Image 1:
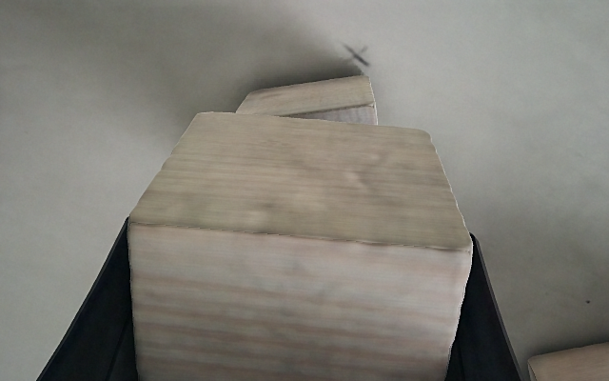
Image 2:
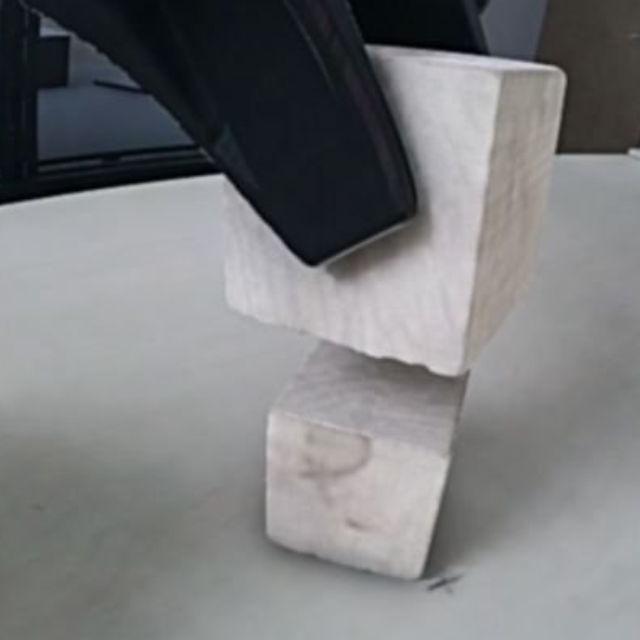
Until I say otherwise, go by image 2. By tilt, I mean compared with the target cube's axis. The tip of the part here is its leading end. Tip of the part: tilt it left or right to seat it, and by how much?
Left by 5°
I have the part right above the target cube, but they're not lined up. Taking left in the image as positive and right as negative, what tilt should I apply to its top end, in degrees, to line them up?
-5°
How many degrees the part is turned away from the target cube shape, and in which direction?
13° clockwise
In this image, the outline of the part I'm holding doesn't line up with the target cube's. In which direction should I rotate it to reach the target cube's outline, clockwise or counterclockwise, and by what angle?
Counterclockwise, 13°.
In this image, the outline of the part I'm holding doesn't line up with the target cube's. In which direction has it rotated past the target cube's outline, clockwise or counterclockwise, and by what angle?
Clockwise, 13°.
